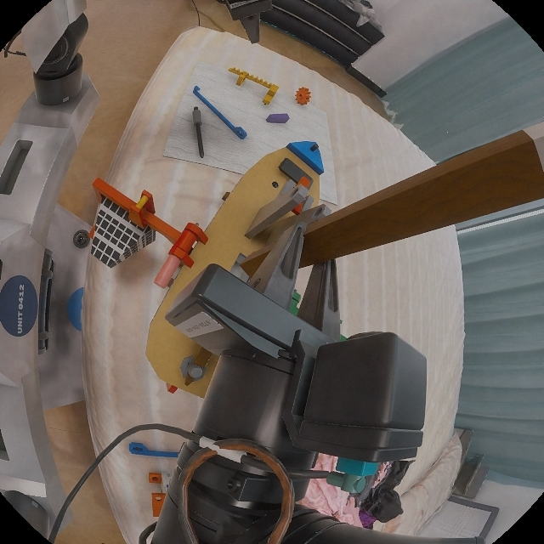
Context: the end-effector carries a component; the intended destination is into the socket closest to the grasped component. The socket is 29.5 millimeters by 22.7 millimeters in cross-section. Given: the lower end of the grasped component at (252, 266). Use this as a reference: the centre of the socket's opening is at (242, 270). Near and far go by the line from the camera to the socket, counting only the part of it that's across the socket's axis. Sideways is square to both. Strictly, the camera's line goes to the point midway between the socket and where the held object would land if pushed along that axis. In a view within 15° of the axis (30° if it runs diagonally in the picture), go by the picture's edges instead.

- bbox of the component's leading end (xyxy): [238, 251, 265, 281]
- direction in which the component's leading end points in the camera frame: [-0.50, 0.16, 0.85]
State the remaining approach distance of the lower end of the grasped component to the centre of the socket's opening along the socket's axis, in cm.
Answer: Hard to tell from this far: roughly 1.40 to 4.20 cm. A closer look would settle it.
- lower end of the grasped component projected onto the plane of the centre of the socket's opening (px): (242, 270)
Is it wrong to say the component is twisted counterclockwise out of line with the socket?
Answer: Yes
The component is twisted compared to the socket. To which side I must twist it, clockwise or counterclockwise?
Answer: Counterclockwise
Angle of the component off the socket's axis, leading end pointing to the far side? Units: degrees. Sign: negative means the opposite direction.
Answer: -1.1
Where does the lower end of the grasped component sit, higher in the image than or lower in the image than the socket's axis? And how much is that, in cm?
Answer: lower, 0.04 cm
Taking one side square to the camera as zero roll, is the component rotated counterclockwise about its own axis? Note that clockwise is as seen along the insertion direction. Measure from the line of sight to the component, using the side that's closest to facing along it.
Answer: yes
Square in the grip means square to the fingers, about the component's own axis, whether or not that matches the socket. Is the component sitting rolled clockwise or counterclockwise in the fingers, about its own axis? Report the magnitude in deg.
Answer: clockwise, 14.6°
